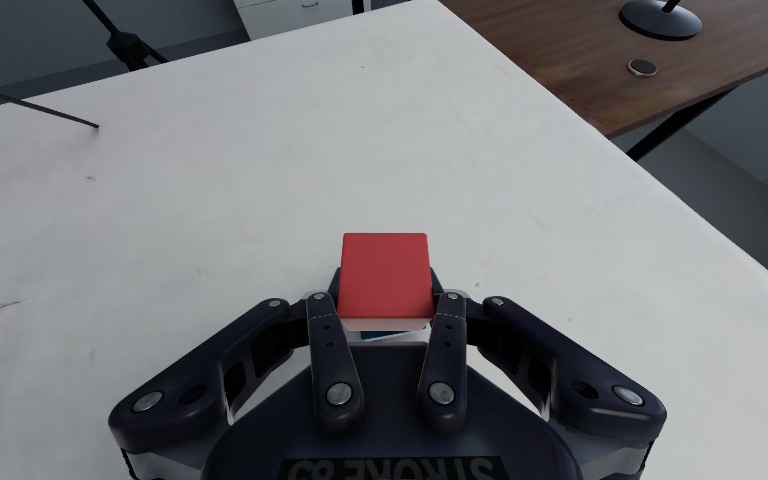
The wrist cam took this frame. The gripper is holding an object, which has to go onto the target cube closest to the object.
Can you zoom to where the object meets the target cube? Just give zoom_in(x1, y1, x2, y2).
zoom_in(350, 240, 490, 380)
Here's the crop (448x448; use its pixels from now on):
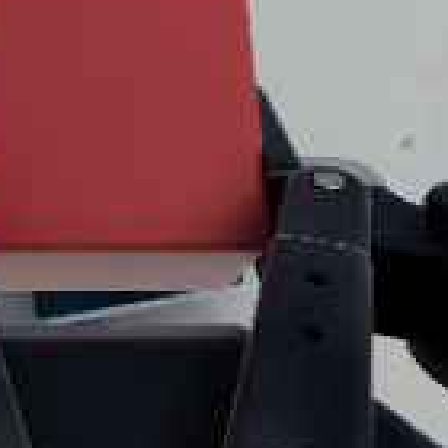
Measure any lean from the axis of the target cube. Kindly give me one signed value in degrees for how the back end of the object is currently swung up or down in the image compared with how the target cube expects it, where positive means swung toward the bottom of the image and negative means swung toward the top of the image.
-4°
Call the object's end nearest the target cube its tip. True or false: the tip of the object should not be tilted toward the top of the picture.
False
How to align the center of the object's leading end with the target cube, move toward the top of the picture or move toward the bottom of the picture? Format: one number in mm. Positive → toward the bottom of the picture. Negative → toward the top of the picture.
1.0
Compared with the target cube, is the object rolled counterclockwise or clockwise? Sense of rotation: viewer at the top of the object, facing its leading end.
clockwise
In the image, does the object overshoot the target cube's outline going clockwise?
Yes.
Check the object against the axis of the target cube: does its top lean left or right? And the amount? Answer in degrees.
right, 1 degree
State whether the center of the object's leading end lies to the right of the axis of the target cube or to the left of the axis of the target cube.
left
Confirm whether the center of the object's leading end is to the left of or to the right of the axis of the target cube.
left
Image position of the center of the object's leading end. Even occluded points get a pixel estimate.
(110, 177)
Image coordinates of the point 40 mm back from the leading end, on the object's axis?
(112, 117)
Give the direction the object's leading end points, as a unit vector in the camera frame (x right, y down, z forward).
[-0.01, 0.48, 0.88]
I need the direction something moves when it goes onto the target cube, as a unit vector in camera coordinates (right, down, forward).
[0.01, 0.42, 0.91]
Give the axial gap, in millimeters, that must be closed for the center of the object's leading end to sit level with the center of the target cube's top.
Can't tell exactly from nearly end-on: roughly 11 to 31 mm. A side view would help.
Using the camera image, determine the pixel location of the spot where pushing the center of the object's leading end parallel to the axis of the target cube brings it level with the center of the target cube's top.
(111, 188)
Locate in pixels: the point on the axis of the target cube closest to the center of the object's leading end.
(123, 181)
